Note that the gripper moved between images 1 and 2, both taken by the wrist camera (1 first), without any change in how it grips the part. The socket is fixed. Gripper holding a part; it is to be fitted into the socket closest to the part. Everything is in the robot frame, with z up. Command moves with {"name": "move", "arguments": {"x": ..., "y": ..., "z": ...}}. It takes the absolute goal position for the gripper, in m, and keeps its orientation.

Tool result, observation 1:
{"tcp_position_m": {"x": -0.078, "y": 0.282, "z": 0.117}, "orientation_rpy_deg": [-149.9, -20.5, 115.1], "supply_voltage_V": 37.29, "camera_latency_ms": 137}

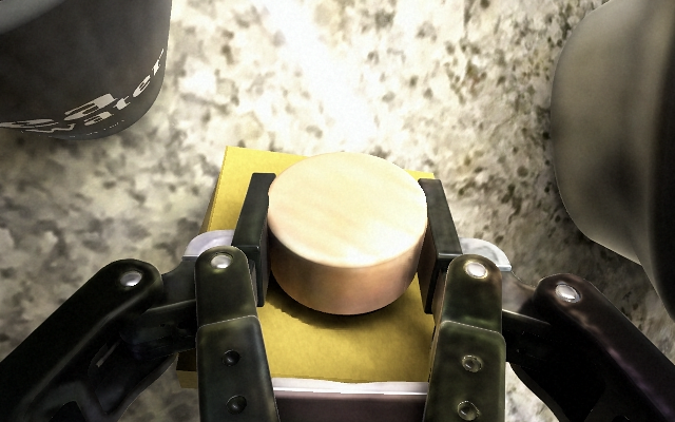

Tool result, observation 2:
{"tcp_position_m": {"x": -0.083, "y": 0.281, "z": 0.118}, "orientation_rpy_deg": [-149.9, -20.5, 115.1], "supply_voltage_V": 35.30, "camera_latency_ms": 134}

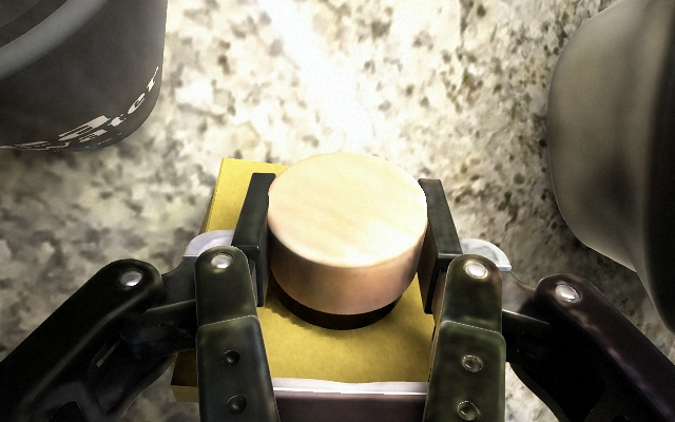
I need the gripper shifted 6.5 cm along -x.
{"name": "move", "arguments": {"x": -0.148, "y": 0.281, "z": 0.118}}
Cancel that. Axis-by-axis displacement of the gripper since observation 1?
{"x": -0.005, "y": -0.001, "z": 0.001}
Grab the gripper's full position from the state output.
{"x": -0.083, "y": 0.281, "z": 0.118}
